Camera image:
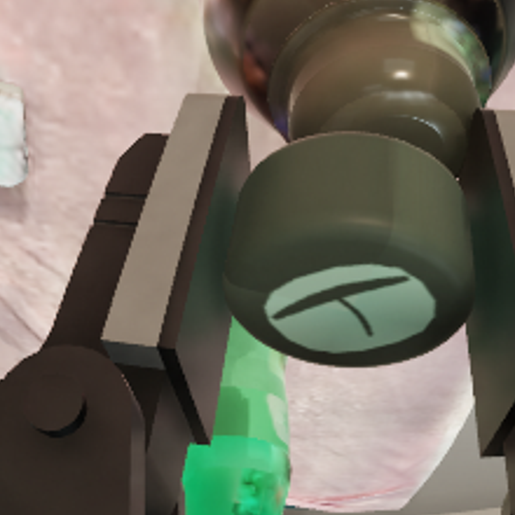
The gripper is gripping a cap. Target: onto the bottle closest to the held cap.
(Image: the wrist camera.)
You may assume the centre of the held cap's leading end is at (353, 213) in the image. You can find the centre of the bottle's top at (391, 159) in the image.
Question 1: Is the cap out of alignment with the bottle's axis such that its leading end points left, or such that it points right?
Right
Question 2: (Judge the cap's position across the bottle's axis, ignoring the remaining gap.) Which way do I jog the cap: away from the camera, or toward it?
toward
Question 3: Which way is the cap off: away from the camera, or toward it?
away
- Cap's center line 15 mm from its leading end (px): (351, 310)
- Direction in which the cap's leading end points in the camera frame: [0.02, -0.66, 0.75]
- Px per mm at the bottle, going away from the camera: 5.8
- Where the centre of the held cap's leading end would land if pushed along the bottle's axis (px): (351, 191)
